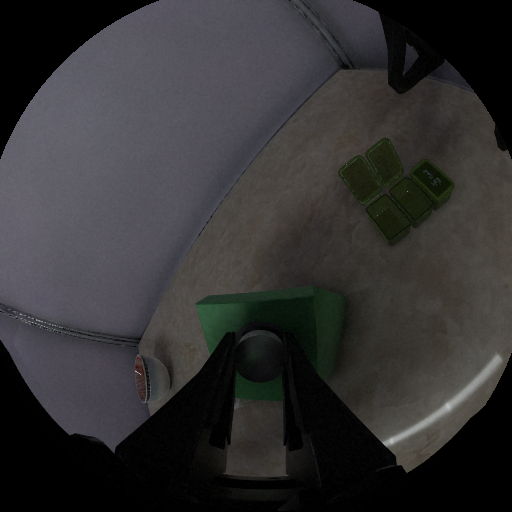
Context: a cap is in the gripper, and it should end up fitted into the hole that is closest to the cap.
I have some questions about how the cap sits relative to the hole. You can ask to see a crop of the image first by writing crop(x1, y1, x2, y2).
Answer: crop(210, 300, 310, 400)
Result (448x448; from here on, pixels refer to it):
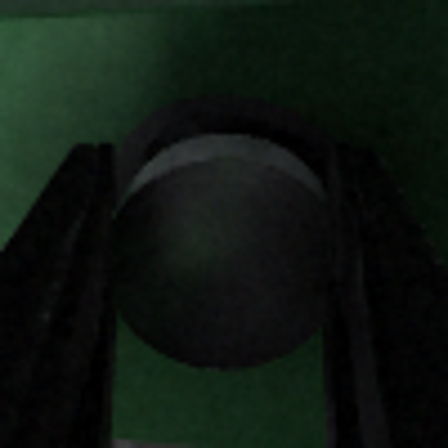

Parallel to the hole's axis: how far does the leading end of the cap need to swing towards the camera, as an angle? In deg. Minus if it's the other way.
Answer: 21

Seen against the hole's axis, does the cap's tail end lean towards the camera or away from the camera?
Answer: Towards

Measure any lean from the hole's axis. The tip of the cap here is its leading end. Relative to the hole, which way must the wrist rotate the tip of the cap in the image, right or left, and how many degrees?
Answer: Right, 6 degrees

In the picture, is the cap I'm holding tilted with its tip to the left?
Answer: Yes

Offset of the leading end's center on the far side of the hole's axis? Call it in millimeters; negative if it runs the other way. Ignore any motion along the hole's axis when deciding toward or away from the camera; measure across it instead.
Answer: -0.5
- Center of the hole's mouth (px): (236, 209)
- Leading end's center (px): (225, 236)
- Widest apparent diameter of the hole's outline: 217 px
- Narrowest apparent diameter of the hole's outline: 170 px
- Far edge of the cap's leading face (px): (192, 327)
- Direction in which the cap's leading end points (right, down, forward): [0.03, 0.19, 0.98]
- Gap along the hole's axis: 7.2 mm
